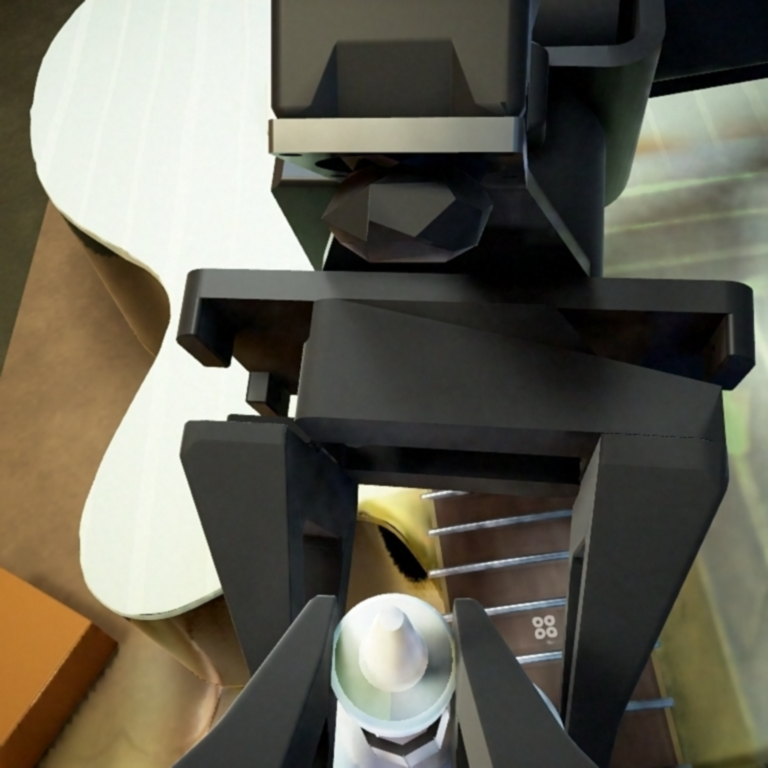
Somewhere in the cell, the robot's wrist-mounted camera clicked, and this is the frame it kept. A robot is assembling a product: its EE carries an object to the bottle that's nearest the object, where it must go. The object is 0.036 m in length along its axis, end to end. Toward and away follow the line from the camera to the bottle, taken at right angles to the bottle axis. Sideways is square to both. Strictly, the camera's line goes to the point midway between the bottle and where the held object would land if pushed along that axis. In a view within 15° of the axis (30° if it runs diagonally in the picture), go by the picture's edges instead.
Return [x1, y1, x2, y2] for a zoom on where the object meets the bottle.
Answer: [230, 408, 590, 768]
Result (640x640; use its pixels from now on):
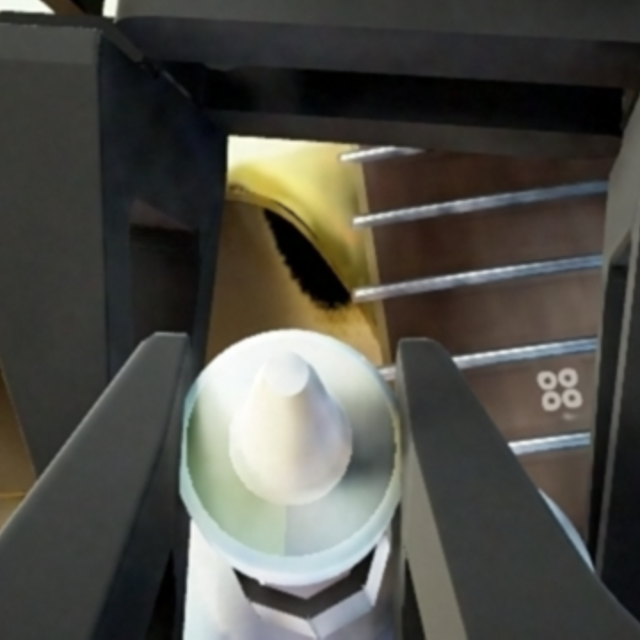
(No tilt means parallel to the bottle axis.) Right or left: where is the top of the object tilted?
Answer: right
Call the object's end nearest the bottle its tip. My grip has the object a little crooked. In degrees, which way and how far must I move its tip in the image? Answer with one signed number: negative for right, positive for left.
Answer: -2.5°
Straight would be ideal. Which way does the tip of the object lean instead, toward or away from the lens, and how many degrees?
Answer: Away from the lens, 9.4°
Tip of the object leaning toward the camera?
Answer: No
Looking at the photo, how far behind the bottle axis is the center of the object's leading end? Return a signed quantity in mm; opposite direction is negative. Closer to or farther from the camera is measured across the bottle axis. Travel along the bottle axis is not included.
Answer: +3
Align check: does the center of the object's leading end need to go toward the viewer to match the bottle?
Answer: Yes
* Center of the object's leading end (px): (292, 467)
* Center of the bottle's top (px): (301, 531)
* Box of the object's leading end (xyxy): [183, 357, 400, 585]
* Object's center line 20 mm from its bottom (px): (289, 422)
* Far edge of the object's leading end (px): (249, 366)
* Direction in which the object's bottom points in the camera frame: [0.02, 0.45, 0.89]
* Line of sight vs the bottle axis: 14.7°
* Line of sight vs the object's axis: 7.9°
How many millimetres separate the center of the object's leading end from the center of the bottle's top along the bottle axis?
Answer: Unclear from nearly end-on: probably 0 to 10 mm. A side view would settle it.
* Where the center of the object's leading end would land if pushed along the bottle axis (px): (297, 481)
